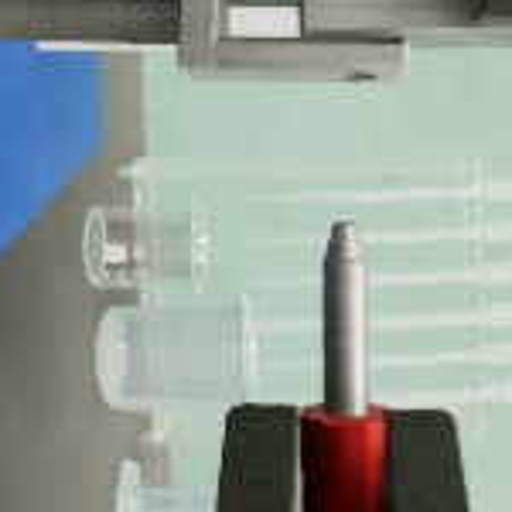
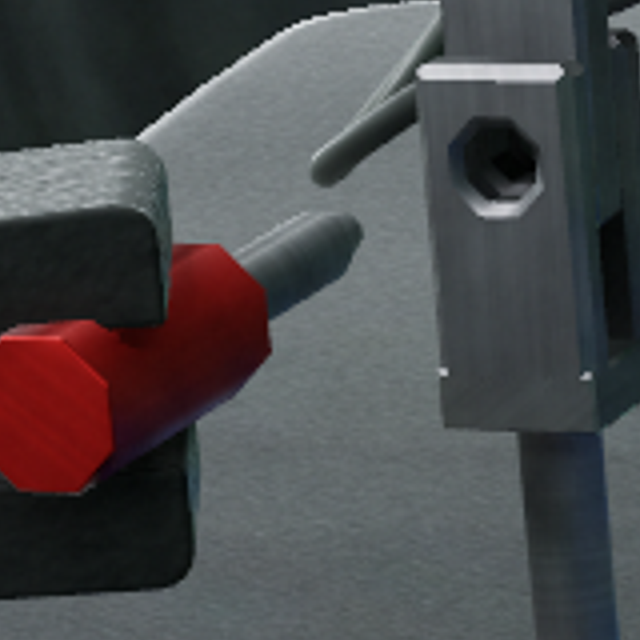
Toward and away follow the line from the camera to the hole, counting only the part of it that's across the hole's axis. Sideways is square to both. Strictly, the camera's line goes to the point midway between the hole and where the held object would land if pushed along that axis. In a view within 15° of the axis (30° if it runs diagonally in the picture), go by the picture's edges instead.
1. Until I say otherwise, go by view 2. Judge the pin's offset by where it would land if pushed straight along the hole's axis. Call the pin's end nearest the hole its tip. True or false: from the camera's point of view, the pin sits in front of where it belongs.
False
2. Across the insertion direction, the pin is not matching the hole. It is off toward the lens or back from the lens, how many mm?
Back from the lens, 3.0 mm.
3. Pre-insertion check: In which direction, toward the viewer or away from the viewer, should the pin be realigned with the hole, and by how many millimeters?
Toward the viewer, 3.0 mm
